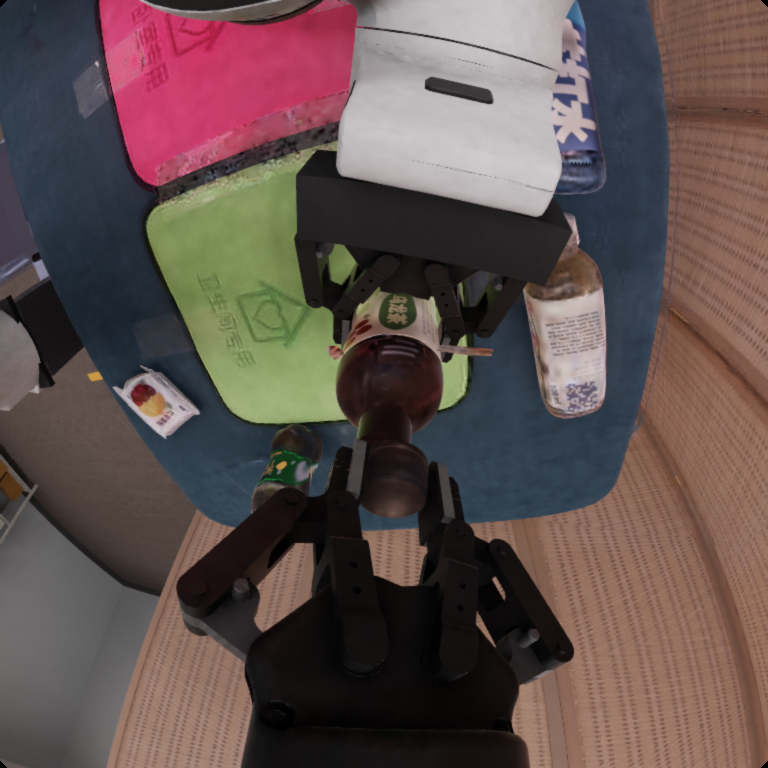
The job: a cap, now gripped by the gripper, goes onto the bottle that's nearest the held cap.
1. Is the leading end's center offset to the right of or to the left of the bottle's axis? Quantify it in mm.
Right, 6.5 mm

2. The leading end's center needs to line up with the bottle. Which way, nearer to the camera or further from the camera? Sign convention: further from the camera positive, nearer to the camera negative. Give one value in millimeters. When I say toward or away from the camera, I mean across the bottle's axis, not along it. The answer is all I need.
-2.4
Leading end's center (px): [394, 462]
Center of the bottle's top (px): [382, 452]
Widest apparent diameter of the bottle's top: 56 px
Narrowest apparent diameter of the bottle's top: 38 px
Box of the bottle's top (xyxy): [354, 432, 410, 470]
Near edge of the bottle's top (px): [383, 432]
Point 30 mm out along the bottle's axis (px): [377, 502]
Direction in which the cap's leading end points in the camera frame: [0.09, -0.60, 0.80]

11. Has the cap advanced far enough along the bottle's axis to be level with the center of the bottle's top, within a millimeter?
No
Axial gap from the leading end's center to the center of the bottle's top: 3.7 mm
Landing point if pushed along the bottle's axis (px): [395, 457]
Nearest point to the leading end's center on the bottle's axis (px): [381, 458]
